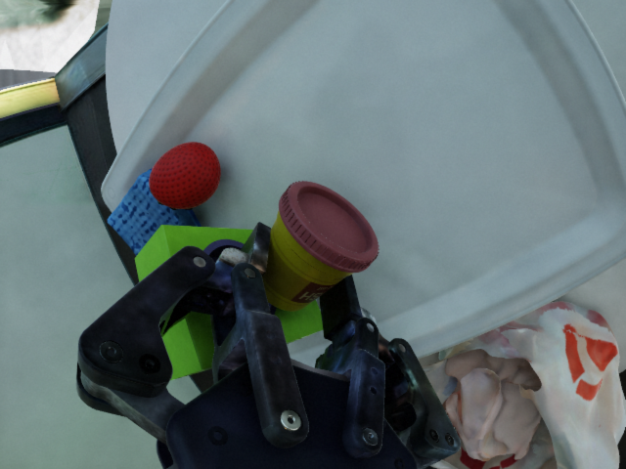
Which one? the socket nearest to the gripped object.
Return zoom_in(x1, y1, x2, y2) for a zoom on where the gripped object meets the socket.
zoom_in(140, 160, 390, 410)
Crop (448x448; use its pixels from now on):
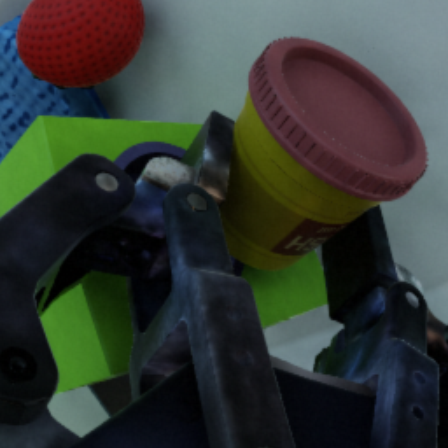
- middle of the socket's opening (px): [179, 219]
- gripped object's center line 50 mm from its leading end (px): [350, 104]
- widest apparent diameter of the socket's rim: 151 px
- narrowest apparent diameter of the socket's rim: 108 px
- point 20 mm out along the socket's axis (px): [224, 190]
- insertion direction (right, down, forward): [-0.72, 0.47, 0.51]
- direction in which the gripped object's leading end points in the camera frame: [-0.55, 0.67, 0.51]
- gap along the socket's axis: 6 mm
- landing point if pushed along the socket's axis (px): [239, 227]

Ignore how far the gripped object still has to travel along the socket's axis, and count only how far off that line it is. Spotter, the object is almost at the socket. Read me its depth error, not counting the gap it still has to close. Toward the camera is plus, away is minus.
-20 mm

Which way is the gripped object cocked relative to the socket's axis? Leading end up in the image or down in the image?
down

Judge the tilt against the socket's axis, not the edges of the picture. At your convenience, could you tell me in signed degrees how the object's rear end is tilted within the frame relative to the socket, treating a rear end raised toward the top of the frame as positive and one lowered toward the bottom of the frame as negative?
+15°

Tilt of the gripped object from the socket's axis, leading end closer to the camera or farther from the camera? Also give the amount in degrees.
farther, 2 degrees
